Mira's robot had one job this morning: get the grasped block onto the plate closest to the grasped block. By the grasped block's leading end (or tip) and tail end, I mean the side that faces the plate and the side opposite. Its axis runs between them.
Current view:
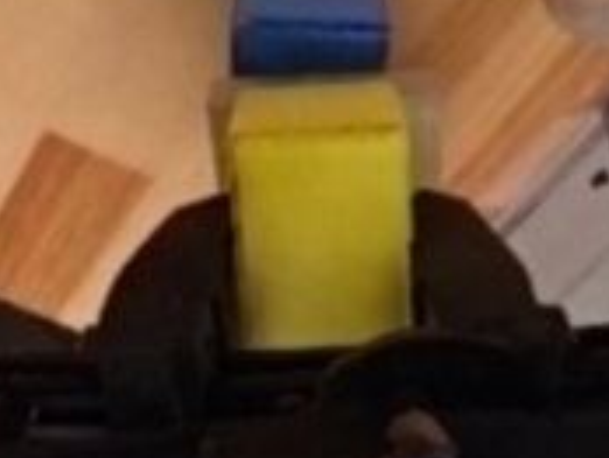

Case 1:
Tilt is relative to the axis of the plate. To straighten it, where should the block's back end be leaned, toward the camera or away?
It should be leaned away from the camera.
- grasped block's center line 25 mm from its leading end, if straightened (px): (329, 345)
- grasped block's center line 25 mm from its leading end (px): (326, 298)
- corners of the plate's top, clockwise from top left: (204, 105), (445, 95), (439, 267), (229, 275)
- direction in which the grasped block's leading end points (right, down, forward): [-0.02, -0.13, 0.99]
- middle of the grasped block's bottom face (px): (326, 240)
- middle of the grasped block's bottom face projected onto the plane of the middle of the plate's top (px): (325, 194)
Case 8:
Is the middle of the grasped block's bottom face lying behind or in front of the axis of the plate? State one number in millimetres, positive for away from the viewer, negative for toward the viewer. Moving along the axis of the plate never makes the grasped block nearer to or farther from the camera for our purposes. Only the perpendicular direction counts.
0.3
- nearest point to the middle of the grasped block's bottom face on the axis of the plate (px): (330, 239)
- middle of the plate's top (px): (329, 193)
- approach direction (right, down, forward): [-0.03, -0.51, 0.86]
